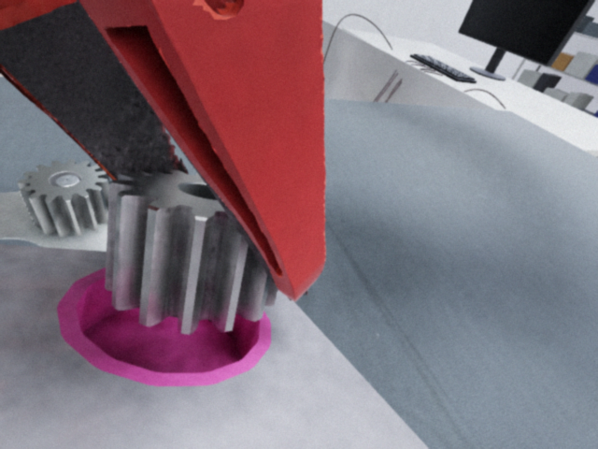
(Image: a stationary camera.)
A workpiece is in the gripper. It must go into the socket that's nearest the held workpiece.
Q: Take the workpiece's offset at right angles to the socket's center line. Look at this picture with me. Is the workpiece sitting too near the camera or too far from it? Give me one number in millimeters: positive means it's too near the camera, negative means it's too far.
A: -1.0 mm

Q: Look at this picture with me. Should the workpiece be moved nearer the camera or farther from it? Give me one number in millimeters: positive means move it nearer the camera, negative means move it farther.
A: +1.0 mm

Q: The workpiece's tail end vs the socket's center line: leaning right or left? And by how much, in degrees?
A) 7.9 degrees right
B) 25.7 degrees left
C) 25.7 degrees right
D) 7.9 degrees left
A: D

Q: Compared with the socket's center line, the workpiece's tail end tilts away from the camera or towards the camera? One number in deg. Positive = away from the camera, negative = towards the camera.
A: -1.7

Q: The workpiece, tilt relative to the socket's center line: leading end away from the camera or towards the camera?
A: away

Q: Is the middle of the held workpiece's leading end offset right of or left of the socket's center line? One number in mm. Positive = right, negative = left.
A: 2.8
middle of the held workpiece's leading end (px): [198, 283]
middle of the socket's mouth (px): [179, 308]
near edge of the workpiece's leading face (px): [184, 335]
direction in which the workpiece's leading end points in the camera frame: [-0.22, 0.93, 0.29]

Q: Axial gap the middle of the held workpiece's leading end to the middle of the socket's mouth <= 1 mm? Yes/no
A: no
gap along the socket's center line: 8.1 mm
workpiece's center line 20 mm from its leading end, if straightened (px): [219, 214]
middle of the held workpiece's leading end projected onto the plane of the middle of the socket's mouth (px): [190, 309]
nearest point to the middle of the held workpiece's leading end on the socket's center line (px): [187, 282]
